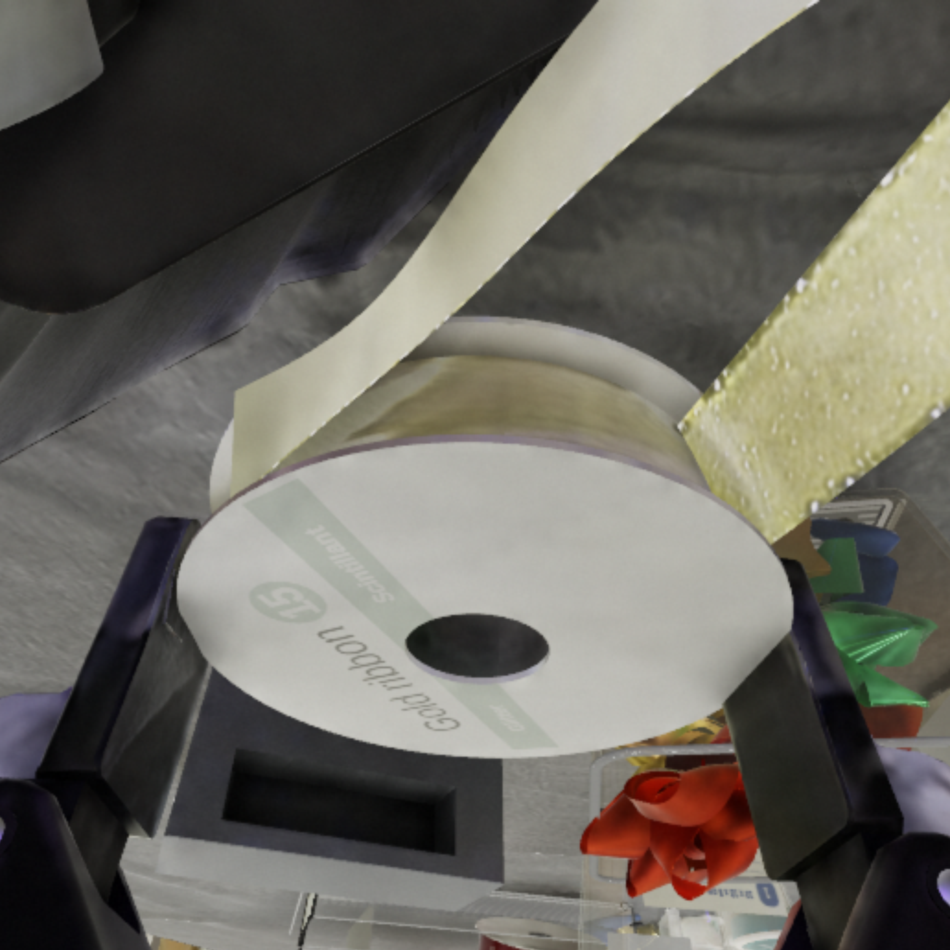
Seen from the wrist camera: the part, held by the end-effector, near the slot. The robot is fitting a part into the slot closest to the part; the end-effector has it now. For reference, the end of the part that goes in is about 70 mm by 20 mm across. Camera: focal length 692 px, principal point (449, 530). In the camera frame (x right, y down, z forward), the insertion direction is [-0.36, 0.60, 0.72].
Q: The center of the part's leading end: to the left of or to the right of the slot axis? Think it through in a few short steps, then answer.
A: Leading end at (389, 697), slot at (347, 802)
Gap along the axis ≈ 89.8 mm
Pushed straight in, it lands at (295, 829)
Its miss has a component of 48.5 px to the left
Scale that way ≈ 3.36 px/mm
Offset = 48.5 / 3.36 = 14.4 mm
Final answer: Left

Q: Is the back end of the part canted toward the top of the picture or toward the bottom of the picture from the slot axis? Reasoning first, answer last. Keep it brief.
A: Leading end at (389, 697)
50 mm back along its center line: (500, 559)
If it were straight, that would be at (495, 549)
The difference has a component of 8.6 px toward the bottom of the picture
At about 5.58 px/mm, that's 8.6 / 5.58 = 1.5 mm
Its back end leans asin(1.5 / 50) = 2° that way, so its leading end points toward the top of the picture
Final answer: Down

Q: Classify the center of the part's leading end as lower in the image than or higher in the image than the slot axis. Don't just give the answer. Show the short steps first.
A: Leading end at (389, 697), slot at (347, 802)
Gap along the axis ≈ 89.8 mm
Pushed straight in, it lands at (295, 829)
Its miss has a component of 33.2 px toward the bottom of the picture
Scale that way ≈ 3.53 px/mm
Offset = 33.2 / 3.53 = 9.4 mm
Final answer: Lower
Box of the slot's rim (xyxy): [218, 747, 457, 855]
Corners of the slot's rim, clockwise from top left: (236, 747), (457, 787), (455, 855), (218, 820)
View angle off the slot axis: 22 degrees
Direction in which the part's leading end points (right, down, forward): [-0.38, 0.57, 0.73]
